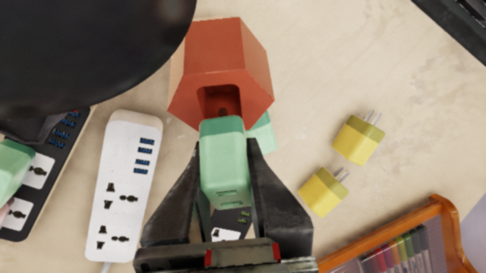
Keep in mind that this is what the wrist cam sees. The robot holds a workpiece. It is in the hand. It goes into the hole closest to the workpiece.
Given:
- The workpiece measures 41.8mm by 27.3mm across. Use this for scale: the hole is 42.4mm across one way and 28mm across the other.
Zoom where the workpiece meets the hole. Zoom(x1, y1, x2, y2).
zoom(100, 10, 290, 200)
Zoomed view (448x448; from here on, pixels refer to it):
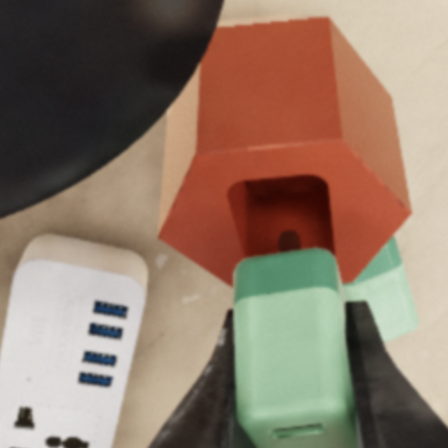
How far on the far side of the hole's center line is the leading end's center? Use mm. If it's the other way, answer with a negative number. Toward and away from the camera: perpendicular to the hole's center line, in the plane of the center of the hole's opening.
3.4
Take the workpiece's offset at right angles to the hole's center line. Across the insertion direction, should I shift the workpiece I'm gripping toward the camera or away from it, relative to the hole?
I should shift it toward the camera.
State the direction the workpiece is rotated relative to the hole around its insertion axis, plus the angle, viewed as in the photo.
counterclockwise, 5°
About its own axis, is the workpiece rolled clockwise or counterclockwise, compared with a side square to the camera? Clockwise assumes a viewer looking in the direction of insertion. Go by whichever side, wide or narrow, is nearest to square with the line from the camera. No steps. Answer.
Counterclockwise
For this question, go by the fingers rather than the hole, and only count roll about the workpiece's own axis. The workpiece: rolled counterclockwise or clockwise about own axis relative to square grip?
Counterclockwise
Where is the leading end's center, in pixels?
(293, 244)
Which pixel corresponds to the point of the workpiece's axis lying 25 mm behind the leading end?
(297, 317)
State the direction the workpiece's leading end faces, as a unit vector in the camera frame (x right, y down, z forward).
[-0.08, -0.84, 0.53]
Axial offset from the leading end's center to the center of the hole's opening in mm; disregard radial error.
3.9 mm
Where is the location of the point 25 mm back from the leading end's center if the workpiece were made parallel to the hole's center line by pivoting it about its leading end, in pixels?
(296, 316)
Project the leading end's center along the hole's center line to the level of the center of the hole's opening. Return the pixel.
(292, 234)
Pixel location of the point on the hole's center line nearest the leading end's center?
(285, 237)
